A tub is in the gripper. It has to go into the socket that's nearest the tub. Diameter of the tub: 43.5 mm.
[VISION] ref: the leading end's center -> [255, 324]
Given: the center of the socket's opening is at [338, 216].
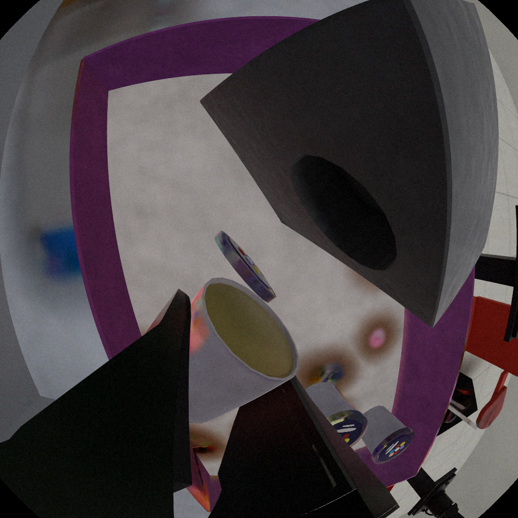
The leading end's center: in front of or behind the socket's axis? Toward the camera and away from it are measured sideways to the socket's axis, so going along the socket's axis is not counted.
Behind

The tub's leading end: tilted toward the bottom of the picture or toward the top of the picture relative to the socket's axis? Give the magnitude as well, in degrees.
2° up

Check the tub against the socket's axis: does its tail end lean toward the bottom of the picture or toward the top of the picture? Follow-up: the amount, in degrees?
2° down

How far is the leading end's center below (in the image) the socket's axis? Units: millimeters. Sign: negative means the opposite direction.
9

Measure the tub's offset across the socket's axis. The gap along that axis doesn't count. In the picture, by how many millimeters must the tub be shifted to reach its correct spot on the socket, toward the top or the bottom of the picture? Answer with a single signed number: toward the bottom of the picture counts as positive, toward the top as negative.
-9 mm

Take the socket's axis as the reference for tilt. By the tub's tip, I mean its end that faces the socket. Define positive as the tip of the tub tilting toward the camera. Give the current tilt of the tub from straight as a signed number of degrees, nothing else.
17

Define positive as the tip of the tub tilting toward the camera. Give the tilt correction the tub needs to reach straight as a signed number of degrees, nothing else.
-17

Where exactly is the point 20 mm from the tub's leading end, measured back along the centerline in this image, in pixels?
[220, 355]

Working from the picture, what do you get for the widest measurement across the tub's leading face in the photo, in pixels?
128

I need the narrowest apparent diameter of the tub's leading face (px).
59

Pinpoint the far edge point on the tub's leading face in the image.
[270, 307]

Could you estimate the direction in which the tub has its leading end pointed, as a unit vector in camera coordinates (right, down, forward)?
[0.67, -0.69, -0.25]

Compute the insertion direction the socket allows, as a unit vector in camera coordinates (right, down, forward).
[0.76, -0.65, 0.04]

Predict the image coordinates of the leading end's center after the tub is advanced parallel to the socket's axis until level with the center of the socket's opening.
[352, 237]
